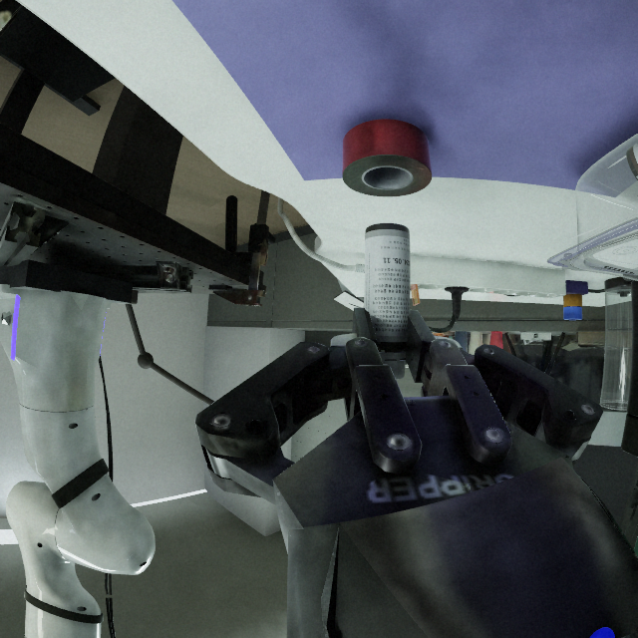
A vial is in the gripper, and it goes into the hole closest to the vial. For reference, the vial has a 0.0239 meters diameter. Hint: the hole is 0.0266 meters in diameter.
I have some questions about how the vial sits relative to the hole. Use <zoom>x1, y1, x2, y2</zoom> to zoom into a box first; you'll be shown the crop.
<zoom>220, 100, 520, 400</zoom>
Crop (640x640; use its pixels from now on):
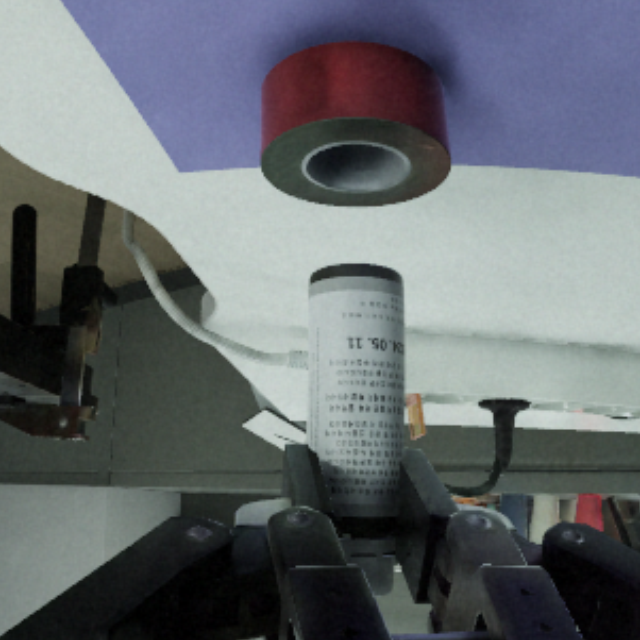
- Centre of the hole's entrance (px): (356, 168)
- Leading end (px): (356, 274)
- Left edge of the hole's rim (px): (306, 169)
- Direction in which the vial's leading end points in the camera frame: [0.03, -1.00, -0.01]
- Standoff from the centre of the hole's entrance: 32.7 mm
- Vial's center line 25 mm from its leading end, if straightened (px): (355, 372)
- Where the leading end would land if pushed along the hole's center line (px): (354, 160)
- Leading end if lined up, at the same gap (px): (358, 280)

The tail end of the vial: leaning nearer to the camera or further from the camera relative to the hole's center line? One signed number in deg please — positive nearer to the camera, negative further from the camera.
-4

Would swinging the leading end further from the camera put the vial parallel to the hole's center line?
Yes

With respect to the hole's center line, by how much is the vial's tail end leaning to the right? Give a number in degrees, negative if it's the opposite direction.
0

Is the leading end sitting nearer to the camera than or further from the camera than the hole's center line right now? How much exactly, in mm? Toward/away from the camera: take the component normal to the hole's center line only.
4.8 mm nearer

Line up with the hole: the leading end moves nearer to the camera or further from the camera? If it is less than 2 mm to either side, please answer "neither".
Further
